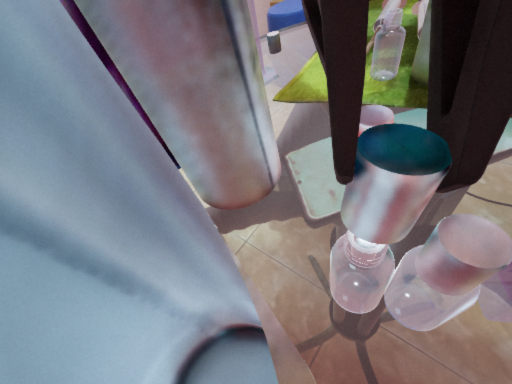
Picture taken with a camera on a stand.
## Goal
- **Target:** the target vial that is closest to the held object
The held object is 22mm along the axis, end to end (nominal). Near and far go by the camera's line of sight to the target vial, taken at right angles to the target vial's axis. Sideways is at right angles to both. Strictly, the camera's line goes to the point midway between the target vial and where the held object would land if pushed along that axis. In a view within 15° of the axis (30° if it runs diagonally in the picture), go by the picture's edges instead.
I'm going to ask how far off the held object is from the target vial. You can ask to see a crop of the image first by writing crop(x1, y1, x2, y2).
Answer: crop(240, 110, 460, 330)
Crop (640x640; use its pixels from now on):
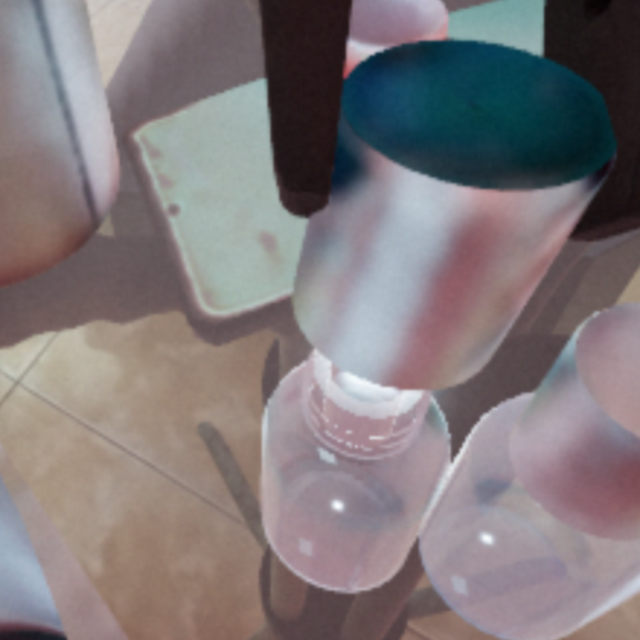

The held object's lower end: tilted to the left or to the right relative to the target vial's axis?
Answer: Left

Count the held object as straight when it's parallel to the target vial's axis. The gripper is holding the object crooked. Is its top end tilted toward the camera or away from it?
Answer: away

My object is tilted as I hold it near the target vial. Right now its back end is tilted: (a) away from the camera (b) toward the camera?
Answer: a

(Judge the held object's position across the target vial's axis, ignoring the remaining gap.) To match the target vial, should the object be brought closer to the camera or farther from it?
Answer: Farther

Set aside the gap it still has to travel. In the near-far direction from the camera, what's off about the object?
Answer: It's too near the camera.
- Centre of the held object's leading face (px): [390, 308]
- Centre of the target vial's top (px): [368, 370]
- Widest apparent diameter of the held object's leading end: 212 px
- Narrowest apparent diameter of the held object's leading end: 144 px
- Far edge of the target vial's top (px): [379, 326]
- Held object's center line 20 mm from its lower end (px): [464, 126]
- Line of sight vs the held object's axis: 41 deg
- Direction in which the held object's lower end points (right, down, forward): [0.10, 0.68, 0.72]
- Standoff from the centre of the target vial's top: 22 mm
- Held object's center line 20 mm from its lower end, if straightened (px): [433, 140]
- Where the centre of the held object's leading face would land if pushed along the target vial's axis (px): [362, 420]
